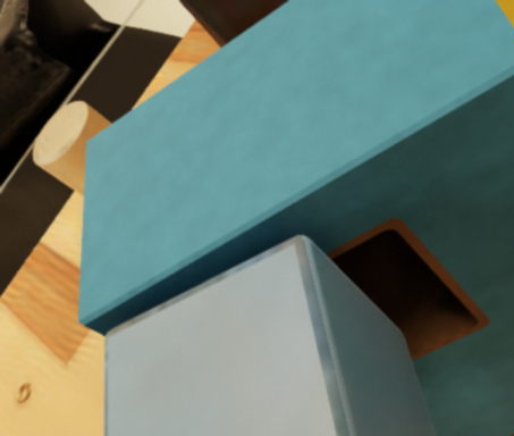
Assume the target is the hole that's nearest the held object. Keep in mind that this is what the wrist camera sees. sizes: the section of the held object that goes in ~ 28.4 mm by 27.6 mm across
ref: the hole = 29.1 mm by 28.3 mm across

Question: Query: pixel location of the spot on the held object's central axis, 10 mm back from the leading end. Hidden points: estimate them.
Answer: (274, 402)
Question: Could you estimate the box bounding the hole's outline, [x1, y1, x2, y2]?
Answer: [203, 226, 480, 399]
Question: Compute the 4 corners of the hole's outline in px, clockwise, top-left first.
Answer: (203, 328), (392, 226), (480, 323), (318, 399)
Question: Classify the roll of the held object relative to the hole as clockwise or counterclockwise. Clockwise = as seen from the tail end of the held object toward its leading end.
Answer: Clockwise
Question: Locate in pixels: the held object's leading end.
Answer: (262, 329)
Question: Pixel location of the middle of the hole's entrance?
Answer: (350, 325)
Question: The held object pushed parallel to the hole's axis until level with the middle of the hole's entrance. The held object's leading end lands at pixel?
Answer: (259, 308)
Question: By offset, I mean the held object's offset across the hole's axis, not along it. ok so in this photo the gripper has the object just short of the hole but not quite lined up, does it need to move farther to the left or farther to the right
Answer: farther to the right
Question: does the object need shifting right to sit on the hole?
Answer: yes
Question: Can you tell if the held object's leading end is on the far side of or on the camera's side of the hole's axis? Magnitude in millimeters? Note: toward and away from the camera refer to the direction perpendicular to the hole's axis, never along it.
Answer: 8.8 mm to the camera's side
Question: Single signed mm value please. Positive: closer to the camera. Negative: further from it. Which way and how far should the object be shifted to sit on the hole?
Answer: -8.8
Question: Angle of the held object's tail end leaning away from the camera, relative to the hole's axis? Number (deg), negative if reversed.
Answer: 1
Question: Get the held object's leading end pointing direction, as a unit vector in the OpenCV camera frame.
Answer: [-0.16, -0.74, 0.65]
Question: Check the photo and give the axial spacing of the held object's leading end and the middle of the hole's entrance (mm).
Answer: 3.2
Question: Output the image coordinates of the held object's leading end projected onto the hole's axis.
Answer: (355, 345)
